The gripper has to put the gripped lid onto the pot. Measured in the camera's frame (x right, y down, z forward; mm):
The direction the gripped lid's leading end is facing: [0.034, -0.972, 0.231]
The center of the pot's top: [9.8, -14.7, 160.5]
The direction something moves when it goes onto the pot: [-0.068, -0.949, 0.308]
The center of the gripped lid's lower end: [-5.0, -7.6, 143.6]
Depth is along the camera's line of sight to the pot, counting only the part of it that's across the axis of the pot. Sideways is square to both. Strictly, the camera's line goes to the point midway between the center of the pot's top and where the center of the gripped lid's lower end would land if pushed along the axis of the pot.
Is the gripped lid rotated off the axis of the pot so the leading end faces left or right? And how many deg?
6.1° right

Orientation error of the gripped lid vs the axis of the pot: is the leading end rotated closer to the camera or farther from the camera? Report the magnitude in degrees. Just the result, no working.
4.4° closer

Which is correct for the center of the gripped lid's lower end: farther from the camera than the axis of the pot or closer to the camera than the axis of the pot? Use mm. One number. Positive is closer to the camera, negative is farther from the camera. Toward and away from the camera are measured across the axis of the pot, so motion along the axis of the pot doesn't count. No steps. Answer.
+14.5

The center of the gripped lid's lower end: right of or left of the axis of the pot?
Left
